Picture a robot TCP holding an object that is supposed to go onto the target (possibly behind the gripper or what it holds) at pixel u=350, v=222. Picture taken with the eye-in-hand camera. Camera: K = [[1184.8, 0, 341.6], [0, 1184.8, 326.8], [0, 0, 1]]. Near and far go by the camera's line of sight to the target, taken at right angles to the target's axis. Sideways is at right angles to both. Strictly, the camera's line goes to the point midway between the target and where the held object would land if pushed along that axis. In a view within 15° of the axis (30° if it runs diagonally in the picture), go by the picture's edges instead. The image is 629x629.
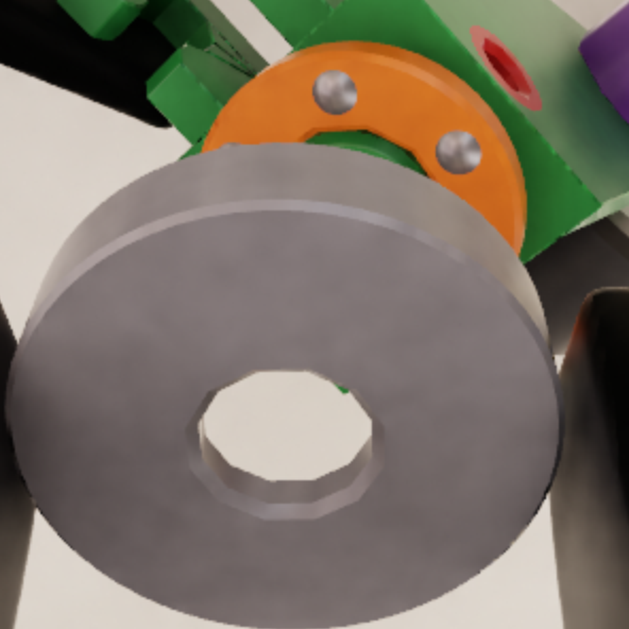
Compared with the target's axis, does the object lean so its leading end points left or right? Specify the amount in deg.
Left, 15.7°
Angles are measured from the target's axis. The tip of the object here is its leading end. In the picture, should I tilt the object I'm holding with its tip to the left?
No
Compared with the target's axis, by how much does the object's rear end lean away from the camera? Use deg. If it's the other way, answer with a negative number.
0.1
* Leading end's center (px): (290, 372)
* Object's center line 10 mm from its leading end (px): (285, 444)
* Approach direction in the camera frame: [0.24, -0.45, 0.86]
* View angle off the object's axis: 37.3°
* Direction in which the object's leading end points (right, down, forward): [0.00, -0.57, 0.82]
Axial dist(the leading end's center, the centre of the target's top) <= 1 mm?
No
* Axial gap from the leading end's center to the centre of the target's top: 35.6 mm
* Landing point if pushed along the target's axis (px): (374, 226)
